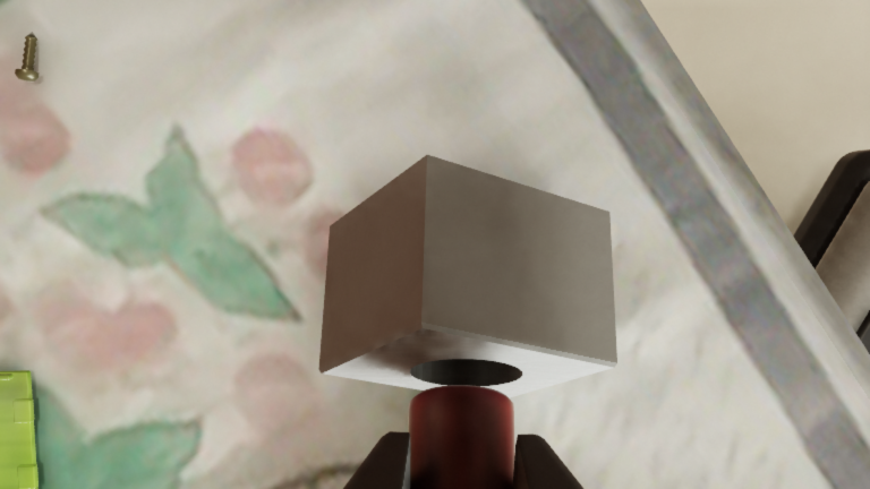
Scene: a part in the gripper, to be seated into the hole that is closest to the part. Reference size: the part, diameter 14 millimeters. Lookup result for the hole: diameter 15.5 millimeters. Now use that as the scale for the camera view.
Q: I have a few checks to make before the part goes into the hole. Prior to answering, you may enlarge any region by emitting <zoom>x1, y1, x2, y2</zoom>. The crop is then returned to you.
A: <zoom>330, 259, 560, 489</zoom>
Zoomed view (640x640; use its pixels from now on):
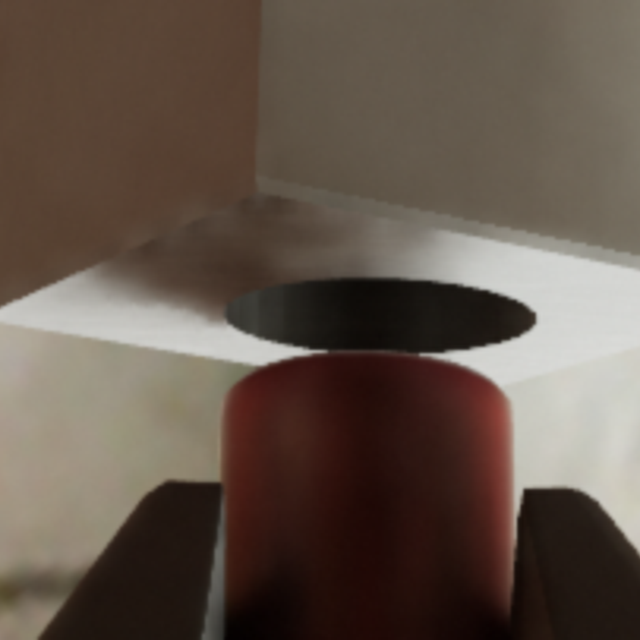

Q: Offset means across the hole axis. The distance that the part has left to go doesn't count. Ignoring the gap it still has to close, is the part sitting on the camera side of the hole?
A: Yes

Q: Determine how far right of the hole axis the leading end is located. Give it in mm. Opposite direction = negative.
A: -0.6

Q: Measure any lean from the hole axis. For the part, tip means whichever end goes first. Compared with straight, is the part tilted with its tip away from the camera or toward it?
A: It's tilted with its tip away from the camera.

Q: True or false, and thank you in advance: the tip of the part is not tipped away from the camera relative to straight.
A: False

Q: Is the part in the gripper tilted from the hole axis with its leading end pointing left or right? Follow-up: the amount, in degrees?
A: 0.4° left

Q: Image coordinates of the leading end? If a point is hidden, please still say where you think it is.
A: (367, 371)

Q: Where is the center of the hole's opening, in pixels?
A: (379, 318)

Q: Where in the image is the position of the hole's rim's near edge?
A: (380, 277)

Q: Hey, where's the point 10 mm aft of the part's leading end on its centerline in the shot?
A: (365, 577)

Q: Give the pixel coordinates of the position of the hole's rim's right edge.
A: (537, 321)

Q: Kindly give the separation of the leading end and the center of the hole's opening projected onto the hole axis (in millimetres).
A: 3.0

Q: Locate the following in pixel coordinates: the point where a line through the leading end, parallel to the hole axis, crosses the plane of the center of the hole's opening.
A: (367, 310)
